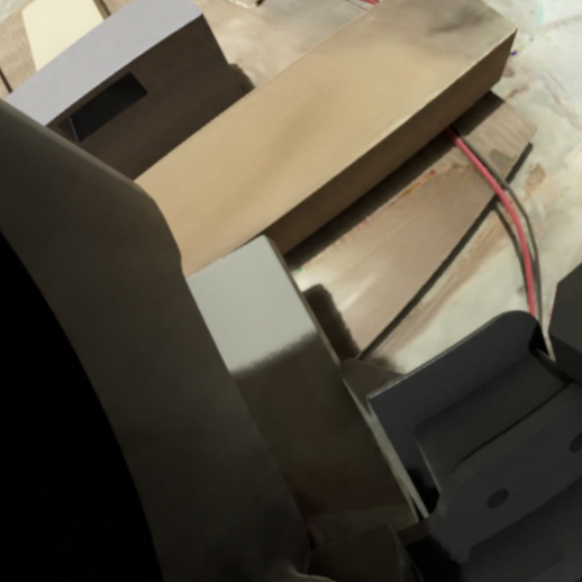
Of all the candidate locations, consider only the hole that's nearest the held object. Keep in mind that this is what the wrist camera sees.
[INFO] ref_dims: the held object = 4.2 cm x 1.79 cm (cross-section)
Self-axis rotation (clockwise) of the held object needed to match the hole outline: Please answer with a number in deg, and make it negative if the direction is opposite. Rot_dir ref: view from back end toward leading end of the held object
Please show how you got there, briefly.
Across its leading end, its midline runs from (160, 296) to (268, 235)
Matched to the hole, that would run from (159, 296) to (268, 236)
So it's rolled about 1° anticlockwise
=> 1
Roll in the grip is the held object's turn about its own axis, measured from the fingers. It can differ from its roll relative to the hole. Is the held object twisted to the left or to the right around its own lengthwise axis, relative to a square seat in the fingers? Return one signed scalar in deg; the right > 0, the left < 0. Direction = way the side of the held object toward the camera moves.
1
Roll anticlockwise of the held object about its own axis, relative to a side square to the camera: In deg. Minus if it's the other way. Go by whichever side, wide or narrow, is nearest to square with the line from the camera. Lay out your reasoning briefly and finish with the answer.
Across its leading end, its midline runs from (160, 296) to (268, 235)
Square to the camera, that would run from (156, 296) to (268, 238)
So it's rolled about 13° anticlockwise
=> 13
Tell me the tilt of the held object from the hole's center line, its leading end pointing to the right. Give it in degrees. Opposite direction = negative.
0
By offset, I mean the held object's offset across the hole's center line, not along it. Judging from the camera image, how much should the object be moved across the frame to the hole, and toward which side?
11.3 mm toward the left
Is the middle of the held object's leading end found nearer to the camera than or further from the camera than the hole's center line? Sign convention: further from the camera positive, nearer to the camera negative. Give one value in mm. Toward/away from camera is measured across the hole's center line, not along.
-9.5
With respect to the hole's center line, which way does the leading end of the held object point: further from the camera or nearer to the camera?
nearer
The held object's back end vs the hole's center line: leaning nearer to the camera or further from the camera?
further
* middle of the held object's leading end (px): (212, 267)
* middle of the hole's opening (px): (102, 108)
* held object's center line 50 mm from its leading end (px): (284, 401)
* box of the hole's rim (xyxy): [55, 70, 148, 143]
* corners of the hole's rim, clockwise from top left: (55, 125), (130, 70), (148, 93), (78, 143)
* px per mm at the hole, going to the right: 2.1
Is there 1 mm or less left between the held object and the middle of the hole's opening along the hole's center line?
no
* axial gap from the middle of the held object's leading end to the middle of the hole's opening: 97.1 mm
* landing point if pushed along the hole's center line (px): (118, 85)
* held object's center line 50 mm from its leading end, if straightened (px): (286, 404)
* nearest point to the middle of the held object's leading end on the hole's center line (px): (187, 290)
